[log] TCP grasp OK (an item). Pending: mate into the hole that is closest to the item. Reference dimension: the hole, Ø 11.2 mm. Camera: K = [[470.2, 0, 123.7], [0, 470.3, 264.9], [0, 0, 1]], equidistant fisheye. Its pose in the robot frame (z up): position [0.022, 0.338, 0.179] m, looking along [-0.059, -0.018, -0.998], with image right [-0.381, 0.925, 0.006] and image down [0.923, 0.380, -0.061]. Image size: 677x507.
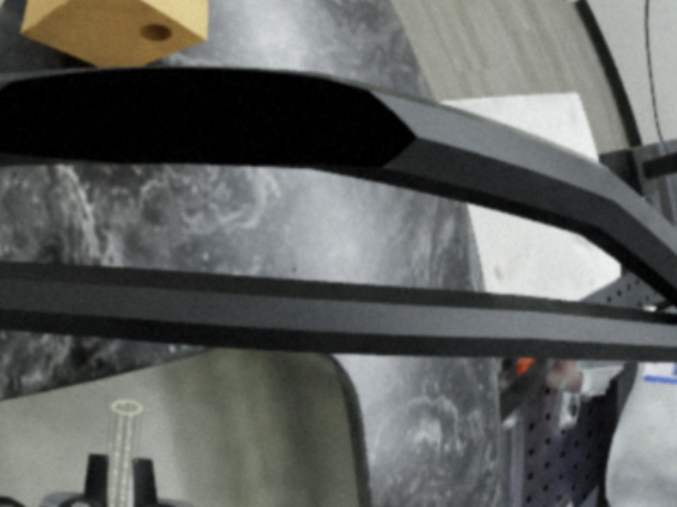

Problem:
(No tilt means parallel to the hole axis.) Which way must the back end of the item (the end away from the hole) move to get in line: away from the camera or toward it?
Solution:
Toward it

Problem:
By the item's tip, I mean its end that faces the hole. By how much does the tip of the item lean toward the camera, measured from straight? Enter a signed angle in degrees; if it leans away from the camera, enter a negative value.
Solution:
14°

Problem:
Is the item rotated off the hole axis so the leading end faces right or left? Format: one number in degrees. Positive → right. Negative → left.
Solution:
0

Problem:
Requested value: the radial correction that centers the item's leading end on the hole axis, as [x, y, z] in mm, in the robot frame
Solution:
[0.2, -0.6, 4.2]

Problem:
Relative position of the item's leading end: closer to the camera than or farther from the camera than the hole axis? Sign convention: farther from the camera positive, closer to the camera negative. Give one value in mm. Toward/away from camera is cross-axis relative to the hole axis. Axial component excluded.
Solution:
4.2

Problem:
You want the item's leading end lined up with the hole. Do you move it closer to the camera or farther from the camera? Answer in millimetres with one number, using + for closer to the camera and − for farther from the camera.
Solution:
4.2

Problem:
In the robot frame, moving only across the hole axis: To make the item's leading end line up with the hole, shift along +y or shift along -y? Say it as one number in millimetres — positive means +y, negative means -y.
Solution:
-0.6

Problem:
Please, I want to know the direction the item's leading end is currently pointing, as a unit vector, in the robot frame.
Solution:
[-0.92, -0.29, 0.24]

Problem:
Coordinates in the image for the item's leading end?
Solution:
(126, 406)

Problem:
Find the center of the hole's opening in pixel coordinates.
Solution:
(155, 32)

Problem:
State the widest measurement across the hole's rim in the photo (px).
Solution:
33

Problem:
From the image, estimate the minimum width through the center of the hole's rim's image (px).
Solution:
17

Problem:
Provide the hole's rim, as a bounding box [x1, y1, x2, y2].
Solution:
[139, 24, 172, 41]

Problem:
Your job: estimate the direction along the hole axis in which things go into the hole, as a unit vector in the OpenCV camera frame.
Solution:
[0.08, -0.99, 0.06]

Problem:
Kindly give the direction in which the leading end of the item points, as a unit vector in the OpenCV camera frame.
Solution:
[0.08, -0.98, -0.18]

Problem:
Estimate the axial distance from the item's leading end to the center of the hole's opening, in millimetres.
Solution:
124.8

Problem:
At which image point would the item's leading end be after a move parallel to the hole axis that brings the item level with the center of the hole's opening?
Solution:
(156, 39)
